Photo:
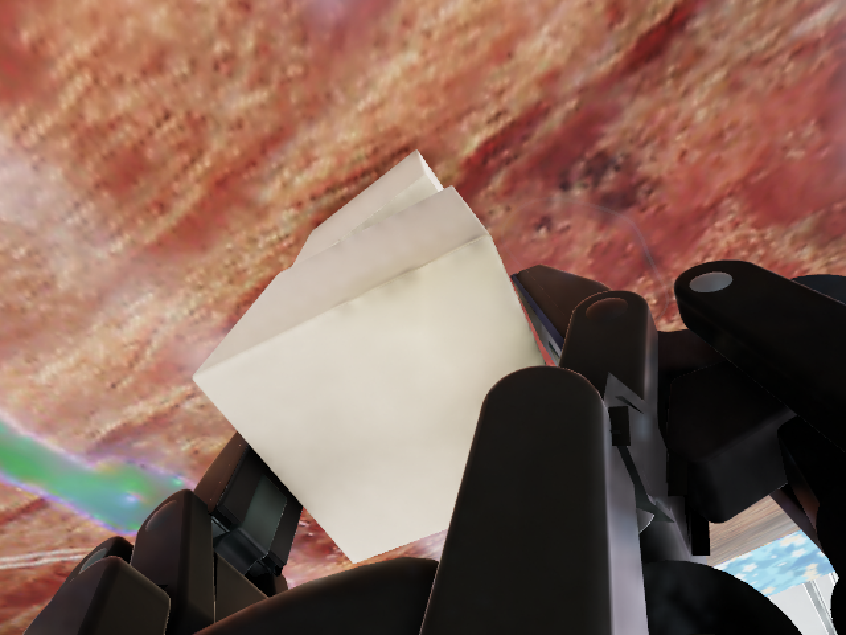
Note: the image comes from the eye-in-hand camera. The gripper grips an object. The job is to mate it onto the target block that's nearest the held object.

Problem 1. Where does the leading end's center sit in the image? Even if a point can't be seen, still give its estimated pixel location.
(407, 311)
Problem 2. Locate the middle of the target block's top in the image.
(406, 299)
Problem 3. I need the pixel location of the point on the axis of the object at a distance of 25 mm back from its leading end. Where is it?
(406, 348)
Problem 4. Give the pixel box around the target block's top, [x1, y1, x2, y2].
[279, 172, 524, 397]
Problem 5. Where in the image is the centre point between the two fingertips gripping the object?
(407, 352)
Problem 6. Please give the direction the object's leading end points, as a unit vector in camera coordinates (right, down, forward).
[-0.03, -0.42, 0.91]
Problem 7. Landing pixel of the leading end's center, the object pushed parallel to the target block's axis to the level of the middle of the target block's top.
(406, 299)
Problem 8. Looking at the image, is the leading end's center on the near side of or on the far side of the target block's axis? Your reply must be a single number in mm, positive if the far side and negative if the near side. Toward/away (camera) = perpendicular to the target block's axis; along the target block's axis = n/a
0
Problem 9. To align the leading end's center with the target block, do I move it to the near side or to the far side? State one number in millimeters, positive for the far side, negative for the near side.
0
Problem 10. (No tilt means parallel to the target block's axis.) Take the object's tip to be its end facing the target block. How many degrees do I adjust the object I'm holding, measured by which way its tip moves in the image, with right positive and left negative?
-1.8°
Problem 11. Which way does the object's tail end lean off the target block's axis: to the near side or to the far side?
near side
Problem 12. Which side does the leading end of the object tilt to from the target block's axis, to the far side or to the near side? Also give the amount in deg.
3.7° to the far side
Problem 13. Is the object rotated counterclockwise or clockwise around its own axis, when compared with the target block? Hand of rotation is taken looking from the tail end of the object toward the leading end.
clockwise
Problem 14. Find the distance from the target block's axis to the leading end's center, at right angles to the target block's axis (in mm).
0
